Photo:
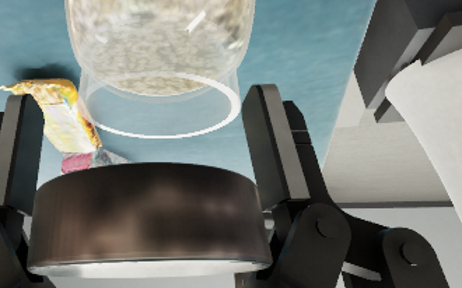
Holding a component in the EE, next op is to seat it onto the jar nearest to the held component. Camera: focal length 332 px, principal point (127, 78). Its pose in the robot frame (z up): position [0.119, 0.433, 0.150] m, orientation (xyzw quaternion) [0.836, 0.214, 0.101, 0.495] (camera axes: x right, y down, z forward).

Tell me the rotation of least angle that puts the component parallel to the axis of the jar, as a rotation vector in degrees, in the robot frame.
[5, -1, 0]
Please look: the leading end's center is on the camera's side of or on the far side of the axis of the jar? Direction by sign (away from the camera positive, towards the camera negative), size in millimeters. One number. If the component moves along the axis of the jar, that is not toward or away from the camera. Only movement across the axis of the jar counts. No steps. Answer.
-9
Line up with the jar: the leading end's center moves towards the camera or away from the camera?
Away
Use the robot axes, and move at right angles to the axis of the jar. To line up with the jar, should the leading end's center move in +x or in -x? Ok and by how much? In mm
8 mm +x
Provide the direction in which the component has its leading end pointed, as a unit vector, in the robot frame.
[-0.02, -0.09, -1.00]
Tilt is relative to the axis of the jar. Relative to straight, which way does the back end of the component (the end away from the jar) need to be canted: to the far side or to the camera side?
Far side
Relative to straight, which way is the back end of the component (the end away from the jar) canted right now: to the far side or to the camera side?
Camera side
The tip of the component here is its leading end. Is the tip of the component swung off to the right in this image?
No.
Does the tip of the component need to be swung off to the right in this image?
Yes.
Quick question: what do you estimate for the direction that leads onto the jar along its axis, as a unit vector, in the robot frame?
[0.00, 0.00, -1.00]
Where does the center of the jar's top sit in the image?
(157, 111)
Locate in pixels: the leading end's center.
(144, 197)
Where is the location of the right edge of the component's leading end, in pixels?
(253, 194)
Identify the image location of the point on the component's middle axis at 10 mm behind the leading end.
(146, 232)
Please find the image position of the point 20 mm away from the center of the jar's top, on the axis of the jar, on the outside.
(157, 164)
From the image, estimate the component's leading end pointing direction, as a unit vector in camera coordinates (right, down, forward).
[-0.02, -0.83, 0.55]
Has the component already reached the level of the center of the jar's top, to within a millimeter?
No
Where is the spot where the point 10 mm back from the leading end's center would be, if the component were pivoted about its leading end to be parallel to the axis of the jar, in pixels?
(144, 233)
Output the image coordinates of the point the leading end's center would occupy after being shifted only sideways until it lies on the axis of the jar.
(157, 202)
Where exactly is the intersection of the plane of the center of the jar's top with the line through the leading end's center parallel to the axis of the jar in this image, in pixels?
(146, 101)
